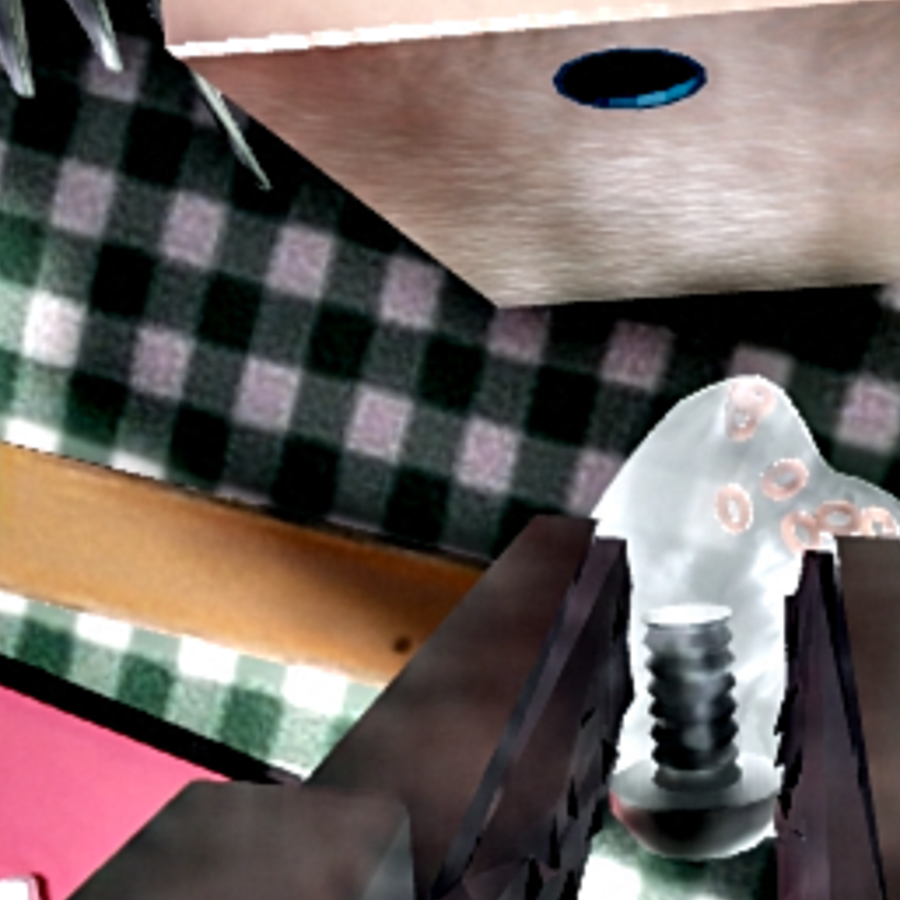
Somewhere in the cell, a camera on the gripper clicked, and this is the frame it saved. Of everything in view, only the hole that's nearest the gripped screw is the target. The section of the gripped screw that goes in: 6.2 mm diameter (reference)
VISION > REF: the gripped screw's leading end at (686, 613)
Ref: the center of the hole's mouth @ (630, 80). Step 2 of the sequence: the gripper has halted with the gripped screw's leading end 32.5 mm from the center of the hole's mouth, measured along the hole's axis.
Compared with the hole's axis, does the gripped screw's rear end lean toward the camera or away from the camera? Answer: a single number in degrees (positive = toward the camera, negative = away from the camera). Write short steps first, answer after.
Leading end at (686, 613)
10 mm back along its center line: (696, 758)
If it were straight, that would be at (692, 763)
The difference has a component of 4.0 px away from the camera
At about 3.52 px/mm, that's 4.0 / 3.52 = 1.1 mm
Its rear end leans asin(1.1 / 10) = 6° that way, so its leading end points toward the camera
Answer: -6
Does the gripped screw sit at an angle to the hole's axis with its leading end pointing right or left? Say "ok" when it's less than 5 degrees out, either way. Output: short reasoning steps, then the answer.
Leading end at (686, 613)
10 mm back along its center line: (696, 758)
If it were straight, that would be at (692, 763)
The difference has a component of 3.9 px right
At about 14.89 px/mm, that's 3.9 / 14.89 = 0.3 mm
Its rear end leans asin(0.3 / 10) = 2° that way, so its leading end points left
Answer: ok
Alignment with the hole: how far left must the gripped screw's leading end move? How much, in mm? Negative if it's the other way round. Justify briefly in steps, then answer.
Leading end at (686, 613), hole at (630, 80)
Gap along the axis ≈ 32.5 mm
Pushed straight in, it lands at (664, 102)
Its miss has a component of 33.0 px right
Scale that way ≈ 16.23 px/mm
Offset = 33.0 / 16.23 = 2.0 mm
Answer: 2.0
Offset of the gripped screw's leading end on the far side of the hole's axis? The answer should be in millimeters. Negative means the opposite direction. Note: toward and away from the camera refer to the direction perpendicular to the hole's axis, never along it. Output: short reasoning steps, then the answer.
Leading end at (686, 613), hole at (630, 80)
Gap along the axis ≈ 32.5 mm
Pushed straight in, it lands at (664, 102)
Its miss has a component of 23.4 px away from the camera
Scale that way ≈ 6.41 px/mm
Offset = 23.4 / 6.41 = 3.7 mm
Answer: 3.7
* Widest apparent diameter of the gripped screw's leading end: 92 px
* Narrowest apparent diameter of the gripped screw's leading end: 19 px
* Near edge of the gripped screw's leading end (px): (687, 624)
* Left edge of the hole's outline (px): (562, 83)
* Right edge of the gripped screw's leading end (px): (733, 610)
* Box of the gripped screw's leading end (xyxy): [640, 604, 732, 624]
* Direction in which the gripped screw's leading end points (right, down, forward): [-0.07, -0.98, -0.19]
